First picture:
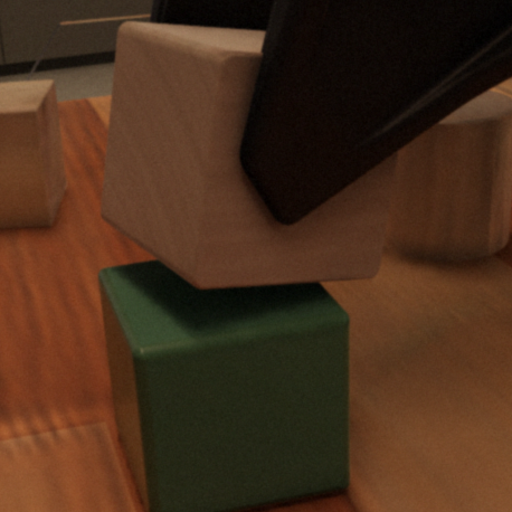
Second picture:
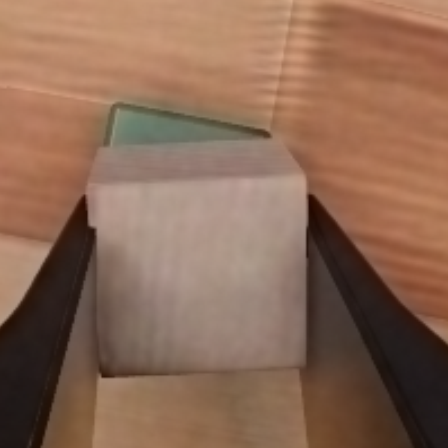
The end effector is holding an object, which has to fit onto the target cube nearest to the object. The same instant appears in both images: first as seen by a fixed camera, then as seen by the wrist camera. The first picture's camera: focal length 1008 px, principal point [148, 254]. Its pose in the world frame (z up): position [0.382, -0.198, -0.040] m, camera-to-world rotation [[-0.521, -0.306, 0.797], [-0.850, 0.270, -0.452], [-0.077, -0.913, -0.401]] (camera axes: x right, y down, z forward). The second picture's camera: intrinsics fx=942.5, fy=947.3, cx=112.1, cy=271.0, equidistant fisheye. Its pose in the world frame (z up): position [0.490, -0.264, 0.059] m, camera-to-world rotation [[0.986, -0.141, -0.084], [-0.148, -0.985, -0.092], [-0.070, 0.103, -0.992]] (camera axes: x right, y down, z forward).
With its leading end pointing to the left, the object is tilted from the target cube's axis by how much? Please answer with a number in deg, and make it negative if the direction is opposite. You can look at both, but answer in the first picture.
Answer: 10.3
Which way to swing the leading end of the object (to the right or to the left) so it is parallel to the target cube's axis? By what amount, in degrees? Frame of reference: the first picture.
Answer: right, 10.3°
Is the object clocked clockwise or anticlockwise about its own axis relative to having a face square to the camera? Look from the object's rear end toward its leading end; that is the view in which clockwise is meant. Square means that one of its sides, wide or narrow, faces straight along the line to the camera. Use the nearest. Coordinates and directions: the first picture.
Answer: anticlockwise
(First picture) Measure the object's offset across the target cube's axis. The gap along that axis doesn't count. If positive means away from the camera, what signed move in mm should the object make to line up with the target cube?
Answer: -4 mm
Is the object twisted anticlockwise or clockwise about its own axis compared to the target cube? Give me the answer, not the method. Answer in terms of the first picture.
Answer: anticlockwise
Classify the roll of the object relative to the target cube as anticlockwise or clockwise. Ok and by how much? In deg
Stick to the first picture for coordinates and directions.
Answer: anticlockwise, 13.5°
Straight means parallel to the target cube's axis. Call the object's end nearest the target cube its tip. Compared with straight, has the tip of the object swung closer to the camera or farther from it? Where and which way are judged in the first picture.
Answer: closer
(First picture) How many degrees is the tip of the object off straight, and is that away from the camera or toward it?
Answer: 6.7°, toward the camera
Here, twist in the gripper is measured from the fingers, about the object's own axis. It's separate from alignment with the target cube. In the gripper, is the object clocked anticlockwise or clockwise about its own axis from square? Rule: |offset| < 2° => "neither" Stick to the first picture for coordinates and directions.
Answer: anticlockwise
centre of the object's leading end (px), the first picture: [233, 249]
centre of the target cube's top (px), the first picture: [215, 288]
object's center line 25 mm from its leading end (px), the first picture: [257, 74]
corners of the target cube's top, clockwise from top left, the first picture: [94, 265], [282, 235], [354, 314], [132, 353]
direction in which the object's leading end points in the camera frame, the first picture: [-0.11, 0.95, 0.30]
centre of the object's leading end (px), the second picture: [192, 227]
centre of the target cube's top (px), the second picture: [176, 200]
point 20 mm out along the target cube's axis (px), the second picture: [176, 204]
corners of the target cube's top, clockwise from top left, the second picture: [110, 99], [274, 130], [241, 301], [79, 270]
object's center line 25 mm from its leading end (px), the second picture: [199, 274]
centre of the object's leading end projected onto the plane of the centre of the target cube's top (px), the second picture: [192, 226]
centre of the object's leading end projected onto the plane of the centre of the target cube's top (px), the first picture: [234, 274]
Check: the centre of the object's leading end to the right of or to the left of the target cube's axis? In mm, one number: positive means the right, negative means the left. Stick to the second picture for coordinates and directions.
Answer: 3
